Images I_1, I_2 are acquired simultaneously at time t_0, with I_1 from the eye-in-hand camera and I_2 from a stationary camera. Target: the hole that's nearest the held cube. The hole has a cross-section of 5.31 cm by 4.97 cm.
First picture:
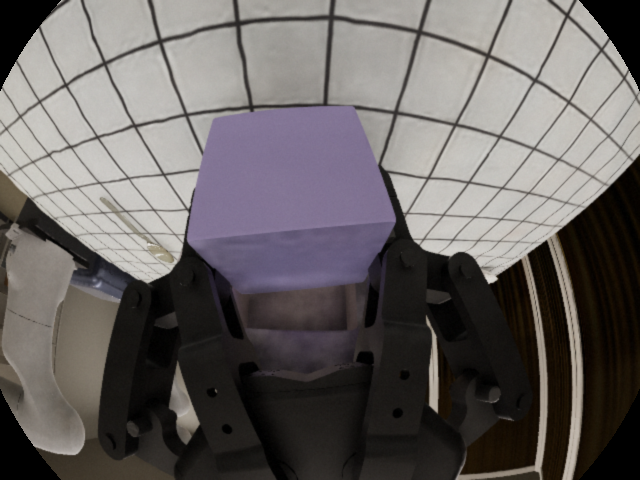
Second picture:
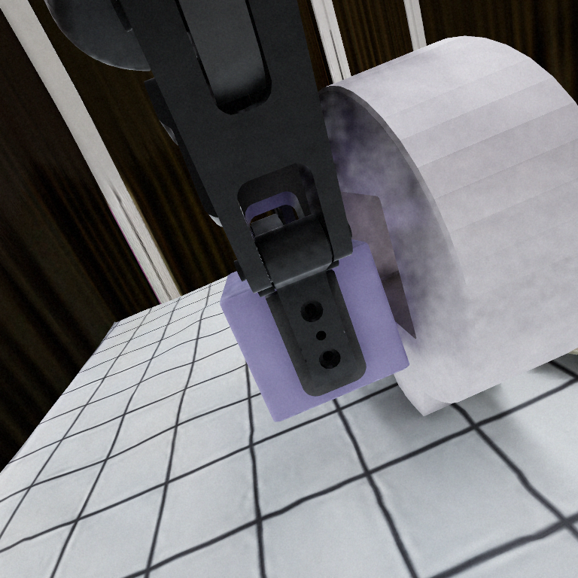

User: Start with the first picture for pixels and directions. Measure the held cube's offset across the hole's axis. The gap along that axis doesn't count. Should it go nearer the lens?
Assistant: Yes
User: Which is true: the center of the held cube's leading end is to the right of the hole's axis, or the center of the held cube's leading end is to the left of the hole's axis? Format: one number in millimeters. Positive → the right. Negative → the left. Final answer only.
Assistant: 3.9
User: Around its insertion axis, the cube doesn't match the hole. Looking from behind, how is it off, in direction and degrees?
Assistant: Counter-clockwise by 7°
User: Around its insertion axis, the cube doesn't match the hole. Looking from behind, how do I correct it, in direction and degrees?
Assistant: Clockwise by 7°
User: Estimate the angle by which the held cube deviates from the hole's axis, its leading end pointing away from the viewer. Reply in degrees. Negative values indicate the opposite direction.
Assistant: 0
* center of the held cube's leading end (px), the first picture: (297, 238)
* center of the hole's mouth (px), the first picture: (293, 272)
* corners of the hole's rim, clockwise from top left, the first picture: (241, 222), (351, 223), (357, 330), (228, 326)
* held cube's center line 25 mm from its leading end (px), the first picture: (293, 205)
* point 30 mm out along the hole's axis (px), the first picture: (286, 240)
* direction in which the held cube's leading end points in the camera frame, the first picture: [-0.03, 0.46, 0.89]
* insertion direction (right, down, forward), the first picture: [-0.03, 0.45, 0.89]
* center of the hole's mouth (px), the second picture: (365, 255)
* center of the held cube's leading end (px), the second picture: (364, 290)
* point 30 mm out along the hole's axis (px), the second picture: (293, 286)
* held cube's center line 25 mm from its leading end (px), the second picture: (307, 315)
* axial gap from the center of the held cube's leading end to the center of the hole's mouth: 4.1 mm
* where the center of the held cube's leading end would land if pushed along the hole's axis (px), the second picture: (374, 286)
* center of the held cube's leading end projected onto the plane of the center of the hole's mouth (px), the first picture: (297, 242)
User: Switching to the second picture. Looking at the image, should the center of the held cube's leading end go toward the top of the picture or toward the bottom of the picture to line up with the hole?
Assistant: up
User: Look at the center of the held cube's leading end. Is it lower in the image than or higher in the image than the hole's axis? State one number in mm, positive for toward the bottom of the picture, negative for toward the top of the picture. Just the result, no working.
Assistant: 12.4
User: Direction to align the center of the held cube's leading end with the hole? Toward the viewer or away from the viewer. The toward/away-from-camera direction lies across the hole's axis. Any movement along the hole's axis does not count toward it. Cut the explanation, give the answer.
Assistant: toward
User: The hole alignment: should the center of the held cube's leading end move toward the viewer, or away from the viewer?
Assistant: toward
